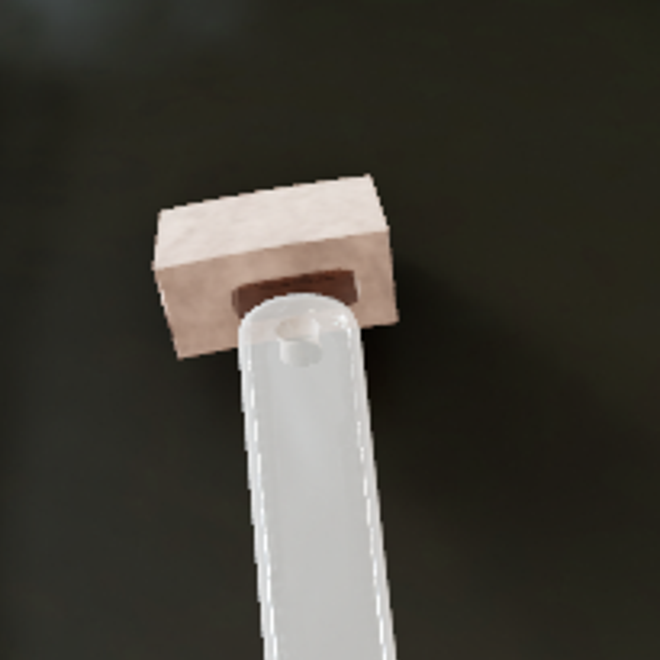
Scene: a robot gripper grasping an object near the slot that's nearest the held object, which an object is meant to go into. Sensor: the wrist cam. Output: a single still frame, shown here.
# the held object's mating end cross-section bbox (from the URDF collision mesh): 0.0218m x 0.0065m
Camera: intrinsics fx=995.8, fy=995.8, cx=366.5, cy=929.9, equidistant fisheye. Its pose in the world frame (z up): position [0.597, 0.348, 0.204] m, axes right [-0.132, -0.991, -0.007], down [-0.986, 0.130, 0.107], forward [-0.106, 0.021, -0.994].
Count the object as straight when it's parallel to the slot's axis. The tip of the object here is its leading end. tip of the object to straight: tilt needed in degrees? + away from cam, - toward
+11°

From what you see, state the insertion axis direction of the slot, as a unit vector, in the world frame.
[0.85, 0.00, -0.53]

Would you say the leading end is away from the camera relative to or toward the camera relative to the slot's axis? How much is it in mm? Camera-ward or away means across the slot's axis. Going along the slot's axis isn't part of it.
0.0 mm

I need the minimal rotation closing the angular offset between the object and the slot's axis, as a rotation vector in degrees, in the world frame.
[0, 11, 1]

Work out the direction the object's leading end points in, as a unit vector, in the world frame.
[0.93, -0.01, -0.36]

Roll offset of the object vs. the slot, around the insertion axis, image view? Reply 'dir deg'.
cw 3

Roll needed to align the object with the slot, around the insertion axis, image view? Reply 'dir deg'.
ccw 3

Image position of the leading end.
(295, 302)

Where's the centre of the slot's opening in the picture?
(295, 295)

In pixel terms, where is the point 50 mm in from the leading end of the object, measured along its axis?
(316, 494)

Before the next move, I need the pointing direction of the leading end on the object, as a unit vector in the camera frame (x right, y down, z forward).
[-0.11, -0.96, 0.26]

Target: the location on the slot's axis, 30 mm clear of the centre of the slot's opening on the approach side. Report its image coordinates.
(306, 374)

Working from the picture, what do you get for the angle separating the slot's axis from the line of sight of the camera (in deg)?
27°

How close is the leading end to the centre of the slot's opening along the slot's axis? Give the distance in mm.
2.9 mm

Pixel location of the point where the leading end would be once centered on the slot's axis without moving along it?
(296, 302)

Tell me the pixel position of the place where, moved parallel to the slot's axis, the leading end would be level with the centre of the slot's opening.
(294, 295)
